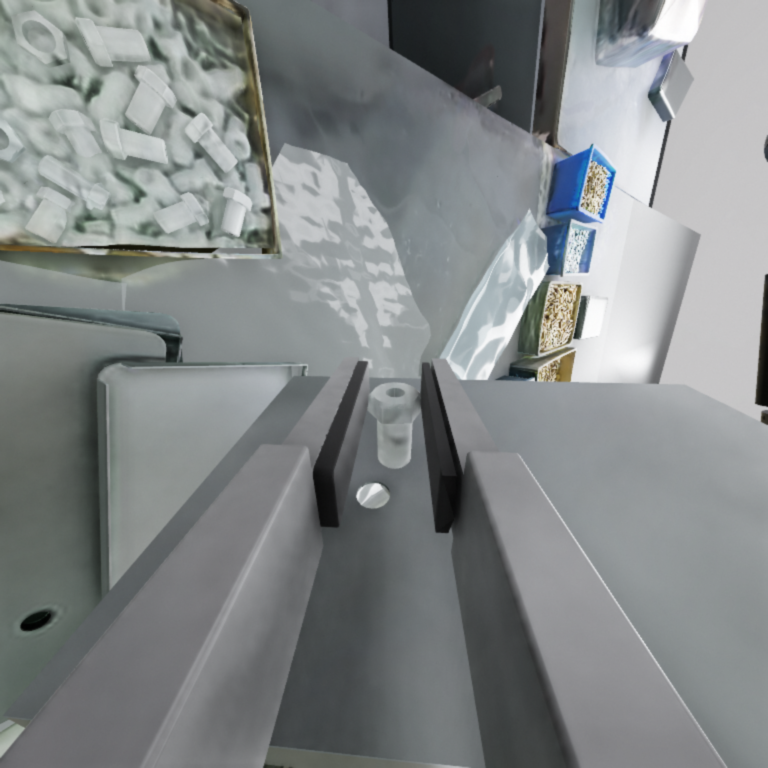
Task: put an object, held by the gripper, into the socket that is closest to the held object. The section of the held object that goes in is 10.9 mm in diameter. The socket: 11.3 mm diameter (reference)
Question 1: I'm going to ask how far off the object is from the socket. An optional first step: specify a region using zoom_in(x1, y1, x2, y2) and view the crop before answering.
zoom_in(280, 370, 450, 540)
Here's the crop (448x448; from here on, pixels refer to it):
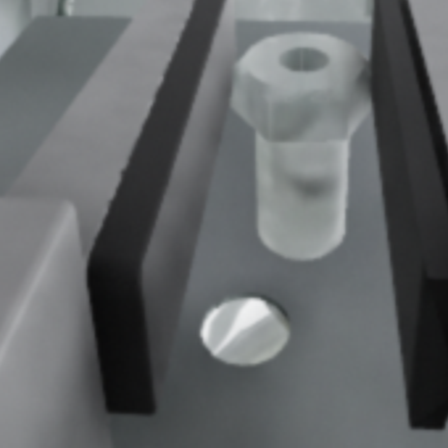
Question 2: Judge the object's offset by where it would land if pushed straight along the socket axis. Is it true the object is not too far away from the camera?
No
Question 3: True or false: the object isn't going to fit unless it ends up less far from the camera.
True
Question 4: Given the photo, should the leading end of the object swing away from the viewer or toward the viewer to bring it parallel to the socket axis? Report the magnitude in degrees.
0 degrees
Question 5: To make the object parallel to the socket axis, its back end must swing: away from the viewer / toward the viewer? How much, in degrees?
0 degrees
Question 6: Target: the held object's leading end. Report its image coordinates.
(301, 231)
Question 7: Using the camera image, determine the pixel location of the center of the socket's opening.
(245, 327)
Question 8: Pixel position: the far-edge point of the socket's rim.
(246, 293)
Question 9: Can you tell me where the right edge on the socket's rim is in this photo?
(290, 327)
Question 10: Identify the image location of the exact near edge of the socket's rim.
(244, 365)
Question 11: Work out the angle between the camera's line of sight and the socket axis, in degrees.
41 degrees
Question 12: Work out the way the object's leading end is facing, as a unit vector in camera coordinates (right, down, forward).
[0.00, 0.89, 0.45]
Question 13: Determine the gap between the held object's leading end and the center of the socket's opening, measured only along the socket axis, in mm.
11.4 mm
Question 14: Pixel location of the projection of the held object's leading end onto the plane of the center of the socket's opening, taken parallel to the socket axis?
(300, 297)
